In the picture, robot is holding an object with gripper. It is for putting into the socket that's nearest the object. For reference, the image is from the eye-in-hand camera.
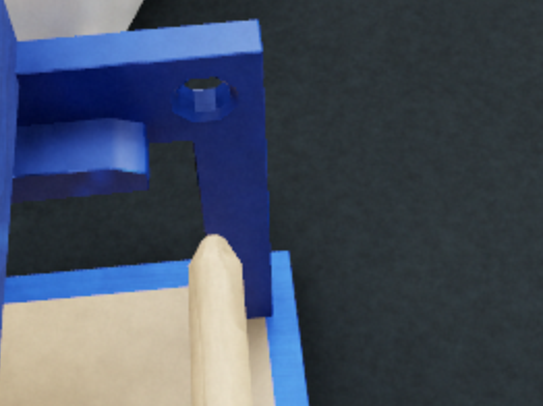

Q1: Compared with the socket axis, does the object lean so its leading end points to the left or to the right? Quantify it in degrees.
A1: right, 1°

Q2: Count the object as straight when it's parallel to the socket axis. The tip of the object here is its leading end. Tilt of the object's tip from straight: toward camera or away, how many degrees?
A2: Away, 8°

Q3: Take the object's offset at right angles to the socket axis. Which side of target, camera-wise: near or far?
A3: Near.

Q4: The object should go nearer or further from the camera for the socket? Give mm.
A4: Further, 6.2 mm.

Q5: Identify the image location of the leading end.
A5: (213, 240)

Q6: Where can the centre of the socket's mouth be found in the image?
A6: (204, 99)

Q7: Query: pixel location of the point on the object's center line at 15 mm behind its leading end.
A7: (218, 322)

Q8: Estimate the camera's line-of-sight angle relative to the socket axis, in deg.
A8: 51°

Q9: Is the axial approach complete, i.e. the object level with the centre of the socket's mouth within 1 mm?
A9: no

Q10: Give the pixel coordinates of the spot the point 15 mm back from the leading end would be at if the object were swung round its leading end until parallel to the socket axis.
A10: (220, 329)

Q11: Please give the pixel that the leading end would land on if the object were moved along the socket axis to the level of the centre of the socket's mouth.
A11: (200, 77)
